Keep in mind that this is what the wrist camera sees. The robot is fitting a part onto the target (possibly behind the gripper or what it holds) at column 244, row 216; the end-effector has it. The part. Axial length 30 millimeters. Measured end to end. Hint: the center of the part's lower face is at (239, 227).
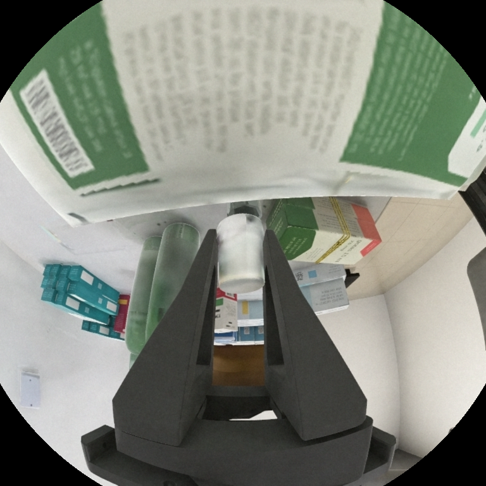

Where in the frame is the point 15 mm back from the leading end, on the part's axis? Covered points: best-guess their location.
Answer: (240, 255)
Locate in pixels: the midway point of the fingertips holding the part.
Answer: (240, 235)
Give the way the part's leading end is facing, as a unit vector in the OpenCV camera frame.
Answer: [-0.03, -0.83, 0.56]
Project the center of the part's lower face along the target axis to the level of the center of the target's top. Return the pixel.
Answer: (239, 216)
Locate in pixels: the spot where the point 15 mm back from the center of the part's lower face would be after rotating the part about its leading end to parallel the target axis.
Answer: (240, 255)
